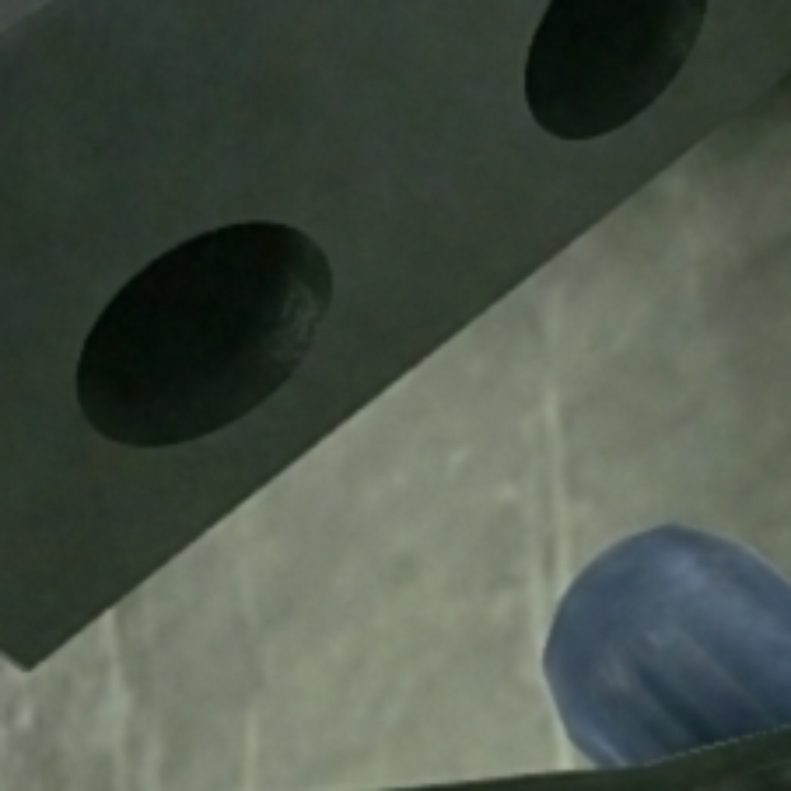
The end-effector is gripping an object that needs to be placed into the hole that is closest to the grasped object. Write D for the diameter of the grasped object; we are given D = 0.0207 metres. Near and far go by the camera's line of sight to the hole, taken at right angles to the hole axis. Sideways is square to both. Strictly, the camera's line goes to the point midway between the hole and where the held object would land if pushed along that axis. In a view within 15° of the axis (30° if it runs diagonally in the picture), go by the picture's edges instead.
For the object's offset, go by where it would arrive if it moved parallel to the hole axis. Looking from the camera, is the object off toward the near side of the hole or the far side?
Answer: Far side
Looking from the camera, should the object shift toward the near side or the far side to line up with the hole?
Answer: Near side
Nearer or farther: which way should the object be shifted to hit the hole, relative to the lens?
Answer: Nearer
